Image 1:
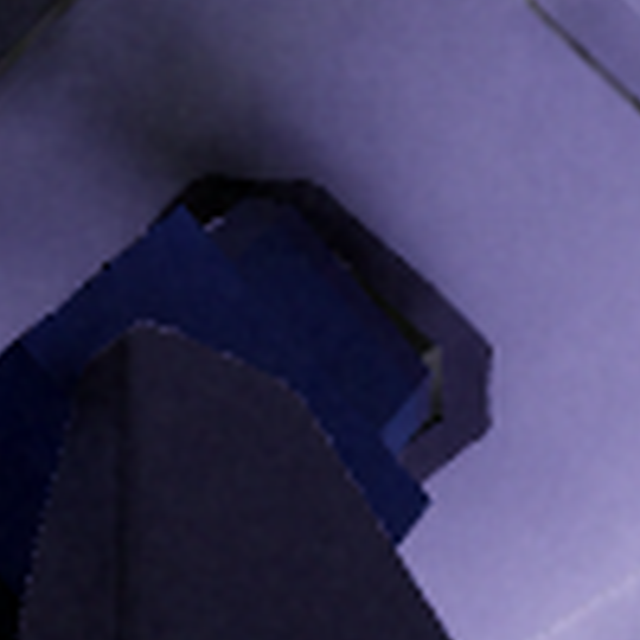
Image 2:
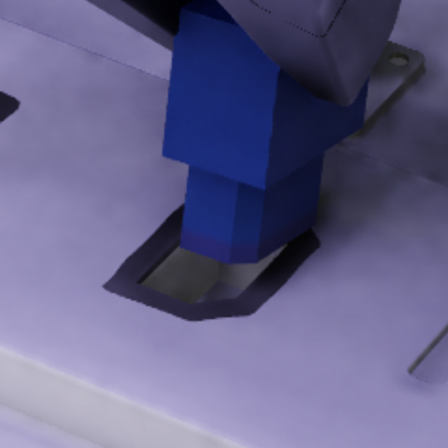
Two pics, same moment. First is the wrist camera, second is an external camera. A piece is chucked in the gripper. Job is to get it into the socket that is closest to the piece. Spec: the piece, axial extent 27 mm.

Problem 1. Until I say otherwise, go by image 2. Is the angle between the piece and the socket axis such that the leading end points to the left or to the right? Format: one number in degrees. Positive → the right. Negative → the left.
-2

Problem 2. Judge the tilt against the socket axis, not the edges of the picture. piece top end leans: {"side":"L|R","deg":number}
{"side":"R","deg":2}

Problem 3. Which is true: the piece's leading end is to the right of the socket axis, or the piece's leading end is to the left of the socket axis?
right

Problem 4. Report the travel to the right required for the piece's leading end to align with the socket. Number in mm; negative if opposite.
-3.0

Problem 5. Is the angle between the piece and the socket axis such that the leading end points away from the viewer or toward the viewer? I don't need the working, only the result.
toward

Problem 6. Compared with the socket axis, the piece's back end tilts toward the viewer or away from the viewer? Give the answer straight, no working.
away

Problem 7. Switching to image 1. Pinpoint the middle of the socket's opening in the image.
[315, 331]

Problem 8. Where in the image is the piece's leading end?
[318, 321]

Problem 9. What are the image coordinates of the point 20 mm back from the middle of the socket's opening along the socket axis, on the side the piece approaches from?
[224, 540]

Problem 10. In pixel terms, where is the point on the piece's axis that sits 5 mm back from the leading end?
[280, 360]

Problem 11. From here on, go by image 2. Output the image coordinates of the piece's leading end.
[252, 232]

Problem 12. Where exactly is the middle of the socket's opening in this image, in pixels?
[221, 252]

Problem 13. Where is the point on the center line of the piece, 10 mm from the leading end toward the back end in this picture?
[262, 144]

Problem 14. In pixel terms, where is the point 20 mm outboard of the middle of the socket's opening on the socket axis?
[233, 95]

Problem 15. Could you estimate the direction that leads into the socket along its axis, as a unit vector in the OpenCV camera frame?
[-0.05, 0.77, 0.63]

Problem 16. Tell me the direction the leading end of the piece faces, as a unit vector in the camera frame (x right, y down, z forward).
[-0.09, 0.89, 0.45]

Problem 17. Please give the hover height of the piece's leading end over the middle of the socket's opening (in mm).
2.9

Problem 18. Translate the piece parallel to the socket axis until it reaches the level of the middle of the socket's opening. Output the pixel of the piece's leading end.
[250, 255]

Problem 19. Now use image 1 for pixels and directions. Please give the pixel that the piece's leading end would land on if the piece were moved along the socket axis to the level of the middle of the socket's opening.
[329, 293]

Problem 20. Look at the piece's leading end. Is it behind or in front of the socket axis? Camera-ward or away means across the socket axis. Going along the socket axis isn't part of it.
in front
